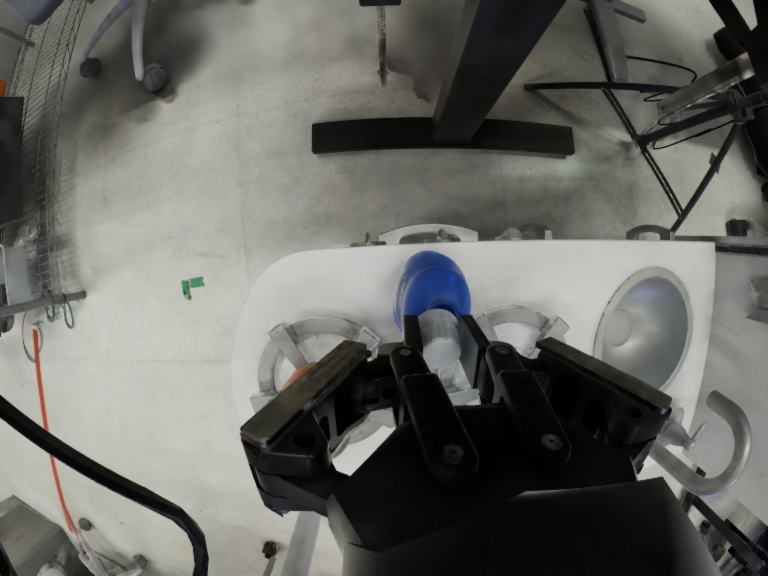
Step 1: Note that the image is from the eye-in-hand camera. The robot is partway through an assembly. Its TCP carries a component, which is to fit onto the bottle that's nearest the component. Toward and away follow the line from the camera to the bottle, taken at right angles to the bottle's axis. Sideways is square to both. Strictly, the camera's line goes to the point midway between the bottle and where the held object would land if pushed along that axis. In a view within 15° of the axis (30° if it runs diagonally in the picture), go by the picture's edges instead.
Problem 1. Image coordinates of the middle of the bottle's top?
[443, 319]
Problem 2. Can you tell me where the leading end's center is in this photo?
[435, 328]
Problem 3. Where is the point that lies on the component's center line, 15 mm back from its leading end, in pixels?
[439, 344]
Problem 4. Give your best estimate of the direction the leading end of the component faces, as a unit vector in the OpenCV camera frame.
[0.01, -0.41, 0.91]
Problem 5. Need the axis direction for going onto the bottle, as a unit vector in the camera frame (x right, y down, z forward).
[0.03, -0.13, 0.99]
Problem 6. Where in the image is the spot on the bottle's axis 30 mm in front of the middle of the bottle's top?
[453, 333]
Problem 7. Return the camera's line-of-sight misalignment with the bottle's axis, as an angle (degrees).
15
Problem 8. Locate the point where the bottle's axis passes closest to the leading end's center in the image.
[444, 320]
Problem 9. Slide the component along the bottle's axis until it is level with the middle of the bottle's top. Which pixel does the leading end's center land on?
[434, 327]
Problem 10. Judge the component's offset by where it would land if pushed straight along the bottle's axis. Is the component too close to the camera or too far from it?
Too far
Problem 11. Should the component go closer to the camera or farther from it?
Closer
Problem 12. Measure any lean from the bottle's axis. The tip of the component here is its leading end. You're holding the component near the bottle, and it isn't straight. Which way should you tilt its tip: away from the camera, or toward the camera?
away
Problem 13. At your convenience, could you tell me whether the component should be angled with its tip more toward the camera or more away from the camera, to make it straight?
Away
